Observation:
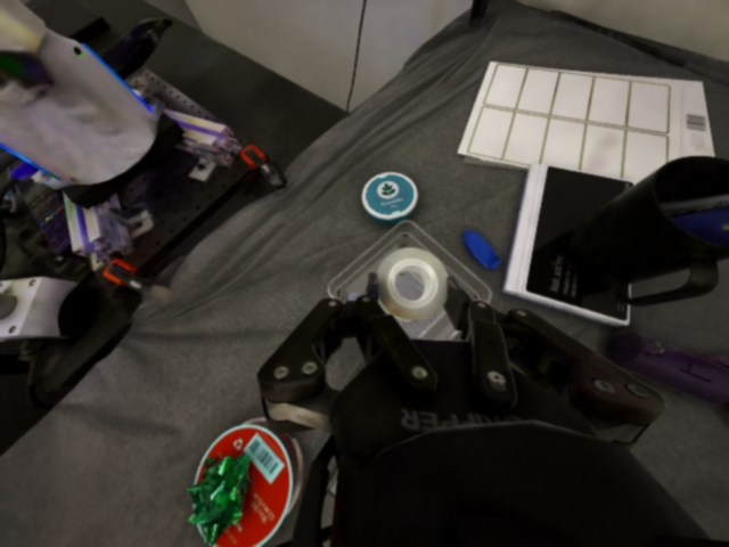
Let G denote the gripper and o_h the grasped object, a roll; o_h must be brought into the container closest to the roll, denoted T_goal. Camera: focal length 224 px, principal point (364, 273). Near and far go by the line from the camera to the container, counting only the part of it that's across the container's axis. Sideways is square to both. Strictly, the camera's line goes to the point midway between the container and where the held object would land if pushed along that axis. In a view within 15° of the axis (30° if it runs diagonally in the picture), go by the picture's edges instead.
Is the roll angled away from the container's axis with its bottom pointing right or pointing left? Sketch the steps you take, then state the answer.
Bottom at (407, 286)
10 mm back along its center line: (410, 284)
If it were straight, that would be at (408, 283)
The difference has a component of 1.6 px right
At about 1.34 px/mm, that's 1.6 / 1.34 = 1.2 mm
Its top leans asin(1.2 / 10) = 7° that way, so its bottom points left
Answer: left

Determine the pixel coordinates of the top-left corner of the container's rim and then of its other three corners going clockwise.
(325, 287), (406, 218), (494, 293), (406, 381)

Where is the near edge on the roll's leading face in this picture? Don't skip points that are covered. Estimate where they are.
(397, 319)

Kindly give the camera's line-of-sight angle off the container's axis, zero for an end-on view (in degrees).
15 degrees

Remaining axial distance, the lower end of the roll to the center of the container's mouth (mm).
Can't tell exactly at this size: about 1 to 21 mm. A closer look would help.

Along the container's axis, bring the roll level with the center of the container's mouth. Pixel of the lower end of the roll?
(407, 288)
